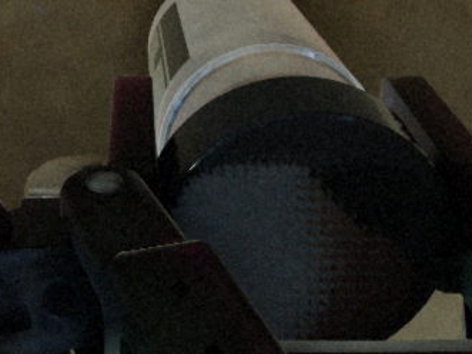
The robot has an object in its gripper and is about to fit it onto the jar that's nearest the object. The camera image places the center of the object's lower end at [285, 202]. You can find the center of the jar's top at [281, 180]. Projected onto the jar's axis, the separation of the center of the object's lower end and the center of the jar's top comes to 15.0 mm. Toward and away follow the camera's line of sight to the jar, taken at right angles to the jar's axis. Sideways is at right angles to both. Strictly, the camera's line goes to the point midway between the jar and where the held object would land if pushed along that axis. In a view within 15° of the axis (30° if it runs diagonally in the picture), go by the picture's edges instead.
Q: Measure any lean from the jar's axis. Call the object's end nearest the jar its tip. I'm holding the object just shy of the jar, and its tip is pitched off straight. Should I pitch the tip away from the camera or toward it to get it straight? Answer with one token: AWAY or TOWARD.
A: AWAY
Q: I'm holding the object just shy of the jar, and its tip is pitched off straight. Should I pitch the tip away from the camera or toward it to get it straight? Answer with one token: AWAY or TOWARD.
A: AWAY
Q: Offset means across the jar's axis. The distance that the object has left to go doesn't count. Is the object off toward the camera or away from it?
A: toward
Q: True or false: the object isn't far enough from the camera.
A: True
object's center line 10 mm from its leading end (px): [299, 240]
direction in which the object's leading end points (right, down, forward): [-0.03, -0.35, 0.94]
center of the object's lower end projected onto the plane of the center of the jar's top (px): [271, 165]
